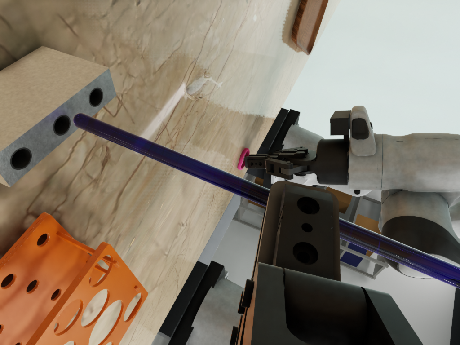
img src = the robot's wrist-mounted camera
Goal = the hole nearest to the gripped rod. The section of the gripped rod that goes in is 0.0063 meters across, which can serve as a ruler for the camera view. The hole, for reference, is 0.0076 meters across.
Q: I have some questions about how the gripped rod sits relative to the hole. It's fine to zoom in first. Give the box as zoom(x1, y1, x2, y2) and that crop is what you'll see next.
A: zoom(30, 70, 130, 170)
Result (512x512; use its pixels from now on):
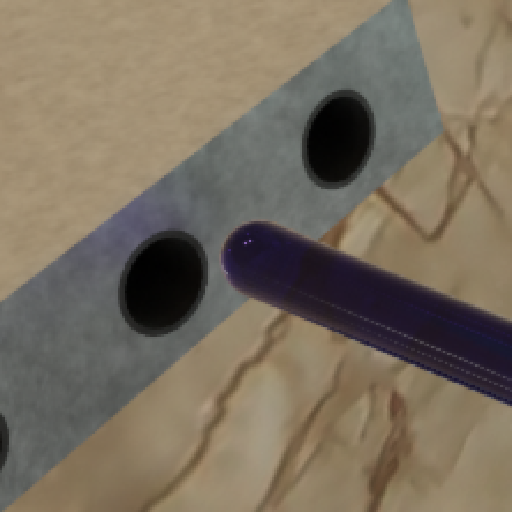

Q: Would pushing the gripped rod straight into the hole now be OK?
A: Not yet. Shift the gripped rod 5 mm toward the bottom of the picture and 3 mm to the near side. Then slide it straight in.
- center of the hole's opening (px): (164, 283)
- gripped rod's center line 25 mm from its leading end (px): (486, 352)
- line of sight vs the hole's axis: 48 degrees
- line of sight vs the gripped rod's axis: 50 degrees
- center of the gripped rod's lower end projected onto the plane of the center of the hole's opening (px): (211, 239)
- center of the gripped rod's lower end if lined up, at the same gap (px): (186, 292)
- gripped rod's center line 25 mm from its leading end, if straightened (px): (486, 346)
